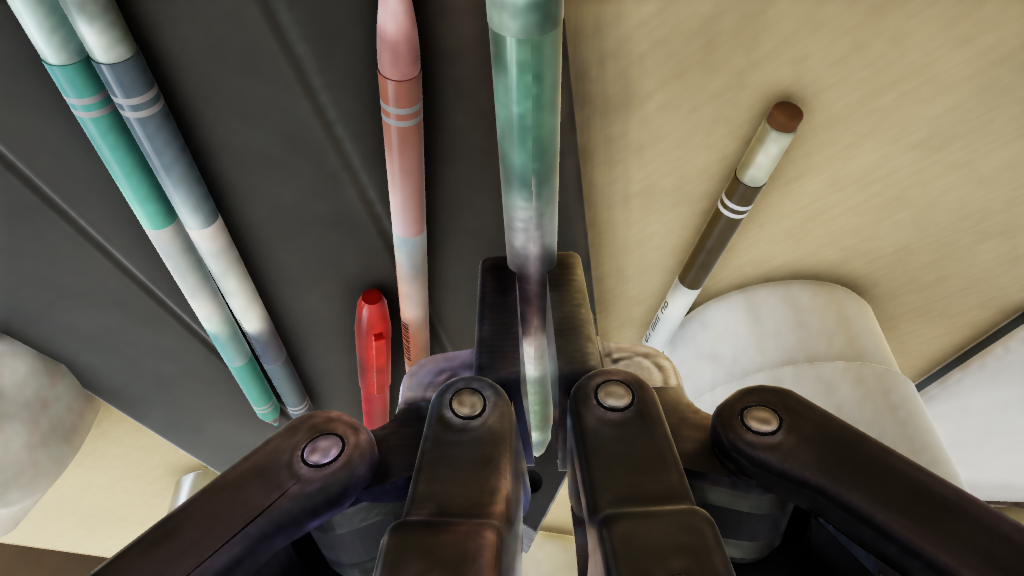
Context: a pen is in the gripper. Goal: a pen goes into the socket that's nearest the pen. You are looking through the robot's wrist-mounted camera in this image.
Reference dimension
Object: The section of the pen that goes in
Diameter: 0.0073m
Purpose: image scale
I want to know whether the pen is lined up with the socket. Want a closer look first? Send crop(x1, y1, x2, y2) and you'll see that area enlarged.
crop(480, 400, 590, 510)
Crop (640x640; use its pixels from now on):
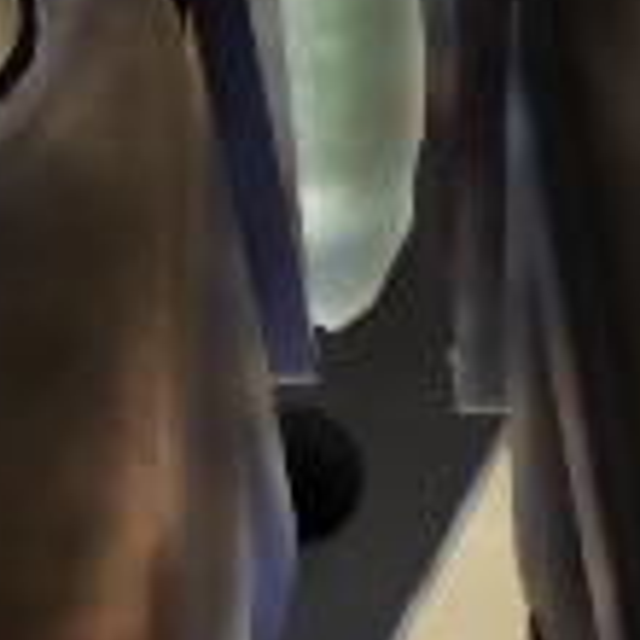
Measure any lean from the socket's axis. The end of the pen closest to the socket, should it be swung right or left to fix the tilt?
It should be swung left.
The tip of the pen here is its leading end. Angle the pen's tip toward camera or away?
toward
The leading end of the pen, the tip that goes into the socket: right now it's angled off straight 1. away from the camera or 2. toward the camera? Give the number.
1
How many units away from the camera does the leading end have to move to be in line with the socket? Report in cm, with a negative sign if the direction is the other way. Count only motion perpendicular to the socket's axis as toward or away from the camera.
-0.26
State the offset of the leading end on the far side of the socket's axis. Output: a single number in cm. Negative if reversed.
+0.26
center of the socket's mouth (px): (296, 473)
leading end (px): (332, 317)
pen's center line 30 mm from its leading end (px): (326, 88)
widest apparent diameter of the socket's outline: 140 px
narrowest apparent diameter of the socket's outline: 133 px
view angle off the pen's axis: 20.8 degrees
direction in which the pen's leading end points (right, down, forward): [0.04, 0.59, 0.81]
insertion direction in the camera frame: [-0.08, 0.59, 0.80]
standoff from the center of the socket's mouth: 1.74 cm
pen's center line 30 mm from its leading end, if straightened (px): (403, 84)
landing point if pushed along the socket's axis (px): (298, 427)
